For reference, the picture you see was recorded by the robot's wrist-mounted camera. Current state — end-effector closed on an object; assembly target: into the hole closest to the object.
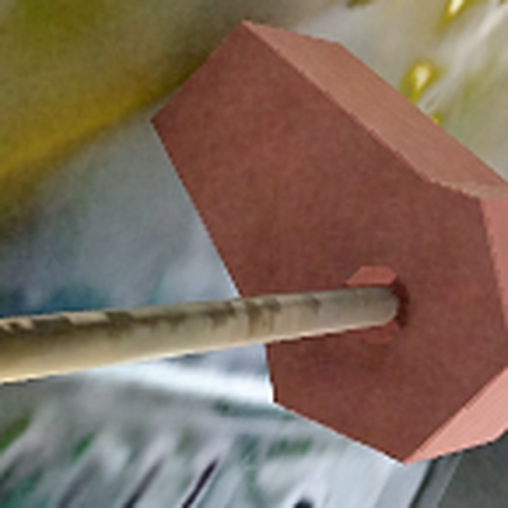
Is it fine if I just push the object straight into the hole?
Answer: Yes. It's lined up and straight, so push it straight in.
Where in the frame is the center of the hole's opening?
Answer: (374, 304)
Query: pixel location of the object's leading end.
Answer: (384, 304)
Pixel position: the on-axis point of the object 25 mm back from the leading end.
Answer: (285, 316)
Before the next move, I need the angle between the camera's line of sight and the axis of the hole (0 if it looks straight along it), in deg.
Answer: 26
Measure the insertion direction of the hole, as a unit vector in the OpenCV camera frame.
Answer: [0.50, 0.14, 0.85]
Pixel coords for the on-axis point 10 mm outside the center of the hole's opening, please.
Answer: (338, 307)
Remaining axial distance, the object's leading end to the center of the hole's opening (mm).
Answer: 0.5 mm
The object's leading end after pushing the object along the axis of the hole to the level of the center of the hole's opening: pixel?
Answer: (385, 304)
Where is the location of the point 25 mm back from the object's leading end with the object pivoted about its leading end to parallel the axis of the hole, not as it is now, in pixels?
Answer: (288, 311)
